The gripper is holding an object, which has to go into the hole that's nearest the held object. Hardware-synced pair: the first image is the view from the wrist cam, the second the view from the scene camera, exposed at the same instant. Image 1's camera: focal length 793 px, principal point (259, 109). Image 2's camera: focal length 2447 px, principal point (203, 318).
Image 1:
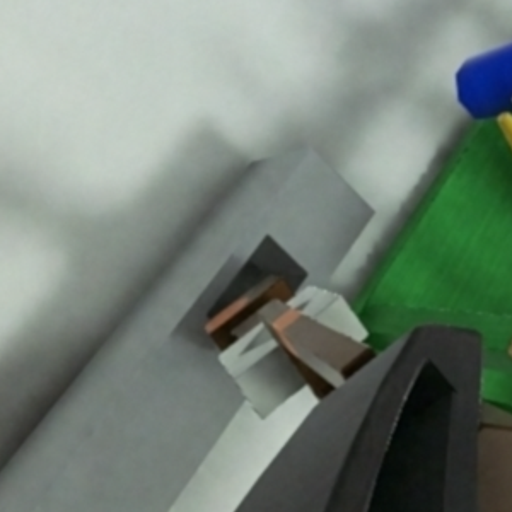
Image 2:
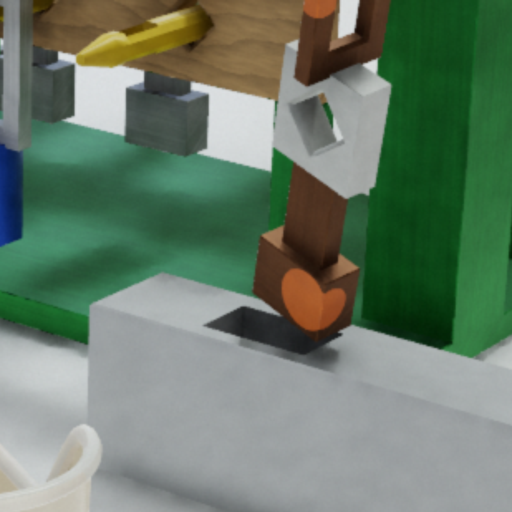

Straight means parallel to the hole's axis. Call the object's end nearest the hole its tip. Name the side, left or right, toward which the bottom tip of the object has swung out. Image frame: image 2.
left
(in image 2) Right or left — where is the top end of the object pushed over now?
It is pushed over to the right.
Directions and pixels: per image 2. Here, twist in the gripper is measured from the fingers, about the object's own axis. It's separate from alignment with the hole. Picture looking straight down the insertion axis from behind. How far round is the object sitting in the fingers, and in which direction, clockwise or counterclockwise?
13° clockwise
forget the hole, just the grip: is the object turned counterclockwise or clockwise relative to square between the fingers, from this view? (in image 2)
clockwise
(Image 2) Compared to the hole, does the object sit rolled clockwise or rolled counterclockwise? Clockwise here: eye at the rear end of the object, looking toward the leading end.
clockwise
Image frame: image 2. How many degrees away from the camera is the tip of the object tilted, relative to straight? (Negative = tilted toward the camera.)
17°
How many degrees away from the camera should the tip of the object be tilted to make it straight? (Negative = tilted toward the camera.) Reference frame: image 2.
-17°
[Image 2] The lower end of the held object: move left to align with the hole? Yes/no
yes
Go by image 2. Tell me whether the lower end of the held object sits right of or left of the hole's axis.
right
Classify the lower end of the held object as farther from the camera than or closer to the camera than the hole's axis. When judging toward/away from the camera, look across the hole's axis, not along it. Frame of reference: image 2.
closer
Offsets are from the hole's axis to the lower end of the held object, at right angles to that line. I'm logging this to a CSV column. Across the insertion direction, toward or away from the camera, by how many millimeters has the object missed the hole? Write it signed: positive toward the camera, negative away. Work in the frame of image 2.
5.0
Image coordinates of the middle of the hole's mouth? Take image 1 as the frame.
(259, 293)
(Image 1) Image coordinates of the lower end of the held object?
(249, 316)
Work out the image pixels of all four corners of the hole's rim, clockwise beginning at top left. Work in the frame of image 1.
(267, 233), (309, 273), (250, 356), (205, 315)
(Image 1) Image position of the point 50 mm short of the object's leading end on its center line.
(290, 347)
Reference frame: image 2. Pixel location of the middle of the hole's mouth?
(272, 329)
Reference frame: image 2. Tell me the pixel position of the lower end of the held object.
(300, 309)
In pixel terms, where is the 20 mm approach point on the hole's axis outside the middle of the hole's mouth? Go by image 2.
(277, 239)
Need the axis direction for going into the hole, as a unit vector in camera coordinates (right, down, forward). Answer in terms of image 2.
[-0.04, 0.93, 0.36]
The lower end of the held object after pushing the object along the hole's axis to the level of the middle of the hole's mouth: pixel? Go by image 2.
(299, 339)
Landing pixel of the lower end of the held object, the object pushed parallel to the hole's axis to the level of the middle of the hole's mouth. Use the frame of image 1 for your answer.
(237, 314)
